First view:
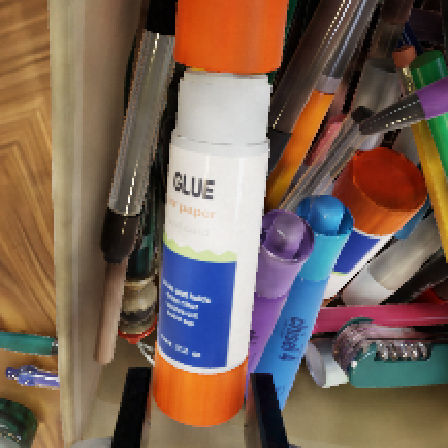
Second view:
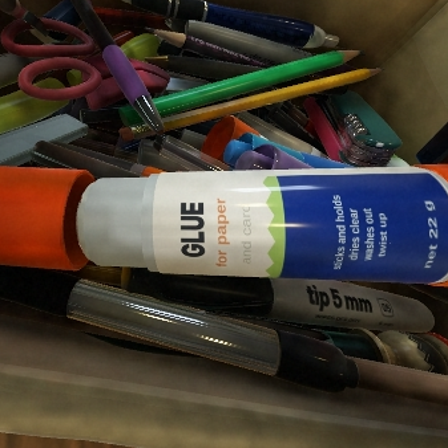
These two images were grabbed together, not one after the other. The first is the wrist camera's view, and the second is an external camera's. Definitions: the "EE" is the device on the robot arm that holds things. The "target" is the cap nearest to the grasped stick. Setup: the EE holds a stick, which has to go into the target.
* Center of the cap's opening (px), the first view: (226, 62)
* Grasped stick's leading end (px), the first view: (226, 70)
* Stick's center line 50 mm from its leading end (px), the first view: (212, 251)
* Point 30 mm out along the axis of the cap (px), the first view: (218, 170)
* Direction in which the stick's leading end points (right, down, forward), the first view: [0.06, -0.98, -0.17]
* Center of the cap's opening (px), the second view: (84, 218)
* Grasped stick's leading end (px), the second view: (94, 221)
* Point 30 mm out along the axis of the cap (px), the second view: (192, 222)
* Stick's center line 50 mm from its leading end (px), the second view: (281, 217)
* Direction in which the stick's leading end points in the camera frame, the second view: [-0.98, 0.04, 0.19]
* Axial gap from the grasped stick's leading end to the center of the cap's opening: 2.4 mm
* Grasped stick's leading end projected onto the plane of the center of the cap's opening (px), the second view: (86, 220)
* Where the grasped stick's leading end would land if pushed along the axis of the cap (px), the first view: (226, 61)
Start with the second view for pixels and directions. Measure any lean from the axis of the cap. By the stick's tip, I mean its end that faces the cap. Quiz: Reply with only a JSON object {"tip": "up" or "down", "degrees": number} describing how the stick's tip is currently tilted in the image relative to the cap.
{"tip": "down", "degrees": 2.9}
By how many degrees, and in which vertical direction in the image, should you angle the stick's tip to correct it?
2.9° up
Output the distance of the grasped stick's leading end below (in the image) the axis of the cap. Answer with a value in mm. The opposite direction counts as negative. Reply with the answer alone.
0.5
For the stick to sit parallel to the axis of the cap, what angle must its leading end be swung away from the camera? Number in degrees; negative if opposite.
-7.3
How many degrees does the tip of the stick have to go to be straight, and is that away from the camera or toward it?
7.3°, toward the camera
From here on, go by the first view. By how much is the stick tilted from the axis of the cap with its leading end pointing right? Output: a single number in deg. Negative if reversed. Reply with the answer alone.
-0.2
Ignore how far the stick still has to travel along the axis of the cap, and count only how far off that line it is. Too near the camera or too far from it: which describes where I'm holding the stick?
Too far from it.
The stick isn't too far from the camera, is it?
Yes, it is.
